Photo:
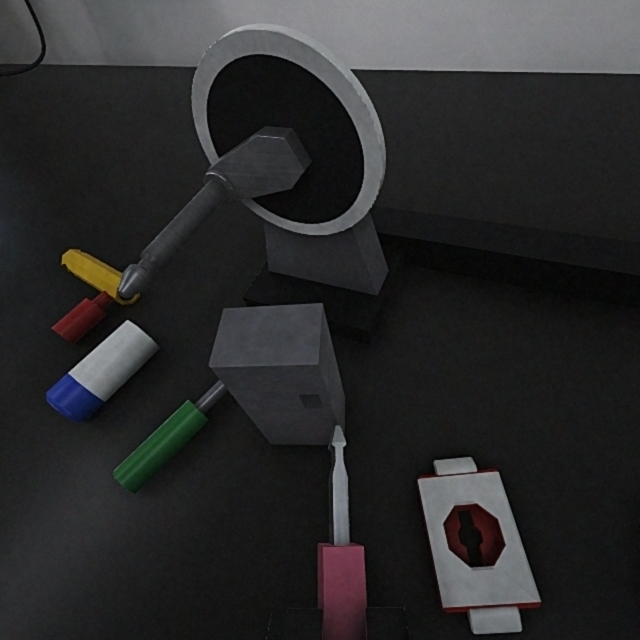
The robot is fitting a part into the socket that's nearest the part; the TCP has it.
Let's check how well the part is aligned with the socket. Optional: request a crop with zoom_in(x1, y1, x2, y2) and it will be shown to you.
zoom_in(250, 350, 460, 560)
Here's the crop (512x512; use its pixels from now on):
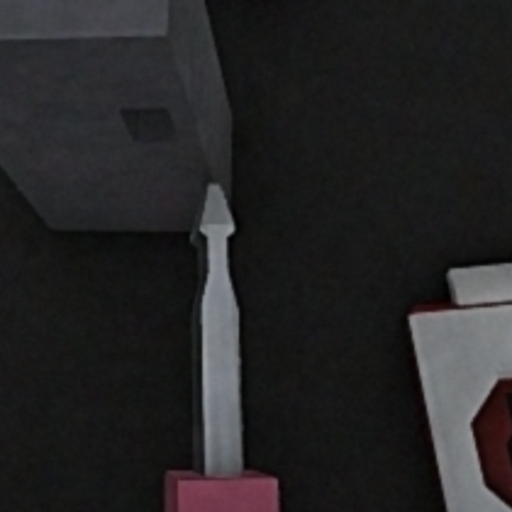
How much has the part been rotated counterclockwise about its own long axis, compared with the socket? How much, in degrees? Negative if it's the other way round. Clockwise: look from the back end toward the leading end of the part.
-15
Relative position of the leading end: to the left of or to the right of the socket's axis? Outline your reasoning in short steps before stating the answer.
Leading end at [210, 188], socket at [150, 126]
Gap along the axis ≈ 9.4 mm
Pushed straight in, it lands at [212, 127]
Its miss has a component of 62.7 px right
Scale that way ≈ 6.63 px/mm
Offset = 62.7 / 6.63 = 9.5 mm
Answer: right
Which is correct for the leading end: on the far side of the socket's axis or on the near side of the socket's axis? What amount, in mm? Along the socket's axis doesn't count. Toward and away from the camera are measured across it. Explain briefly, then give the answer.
Leading end at [210, 188], socket at [150, 126]
Gap along the axis ≈ 9.4 mm
Pushed straight in, it lands at [212, 127]
Its miss has a component of 2.3 px to the near side
Scale that way ≈ 2.74 px/mm
Offset = 2.3 / 2.74 = 0.8 mm
Answer: 0.8 mm to the near side
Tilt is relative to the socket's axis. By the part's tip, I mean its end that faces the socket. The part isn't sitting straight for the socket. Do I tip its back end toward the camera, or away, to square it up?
Toward
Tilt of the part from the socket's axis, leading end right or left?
left
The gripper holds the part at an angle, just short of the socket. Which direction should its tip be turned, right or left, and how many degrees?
Right, 4 degrees
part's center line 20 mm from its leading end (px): [214, 340]
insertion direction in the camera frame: [0.06, -0.80, 0.59]
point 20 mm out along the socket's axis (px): [139, 261]
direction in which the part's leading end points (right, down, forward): [0.00, -0.88, 0.47]
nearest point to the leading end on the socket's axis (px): [145, 186]
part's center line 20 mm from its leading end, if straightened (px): [206, 336]
